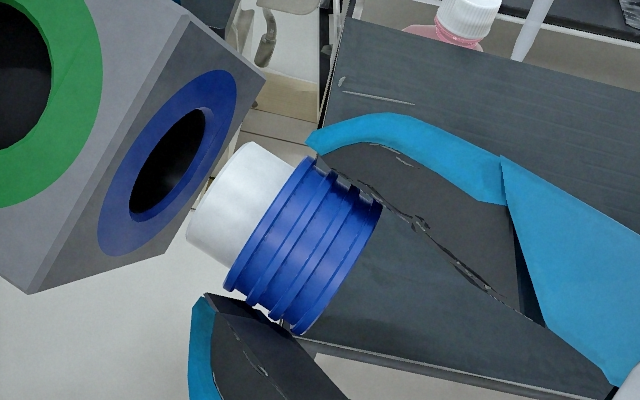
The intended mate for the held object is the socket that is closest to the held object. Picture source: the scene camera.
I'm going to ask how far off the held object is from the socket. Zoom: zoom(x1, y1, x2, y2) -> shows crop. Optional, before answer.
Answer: zoom(60, 0, 410, 350)
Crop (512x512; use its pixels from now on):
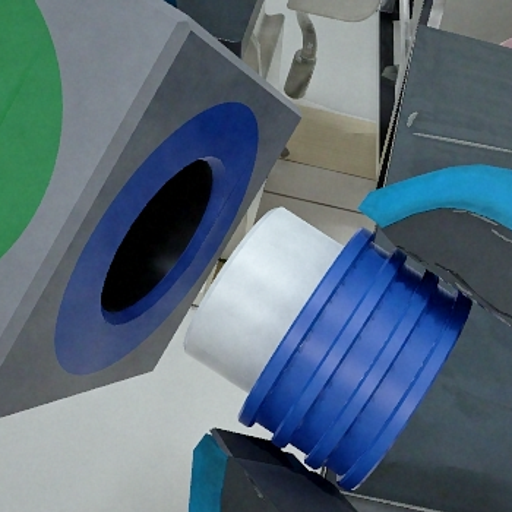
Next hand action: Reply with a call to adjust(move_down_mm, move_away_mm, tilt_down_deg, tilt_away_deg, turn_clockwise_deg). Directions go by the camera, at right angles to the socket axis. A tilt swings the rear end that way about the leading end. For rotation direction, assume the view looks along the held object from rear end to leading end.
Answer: adjust(0.9, -0.2, 0, -7, 0)
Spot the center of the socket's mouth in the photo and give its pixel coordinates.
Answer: (166, 242)
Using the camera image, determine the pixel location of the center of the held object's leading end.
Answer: (231, 277)
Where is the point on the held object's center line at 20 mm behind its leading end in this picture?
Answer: (323, 336)
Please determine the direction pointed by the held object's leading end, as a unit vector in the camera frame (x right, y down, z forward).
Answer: [-0.84, -0.54, -0.02]
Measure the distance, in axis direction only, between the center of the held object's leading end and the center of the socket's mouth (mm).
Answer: 13.9
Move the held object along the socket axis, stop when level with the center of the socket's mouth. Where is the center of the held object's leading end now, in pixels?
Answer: (169, 238)
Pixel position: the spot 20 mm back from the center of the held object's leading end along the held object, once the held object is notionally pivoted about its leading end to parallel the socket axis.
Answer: (322, 336)
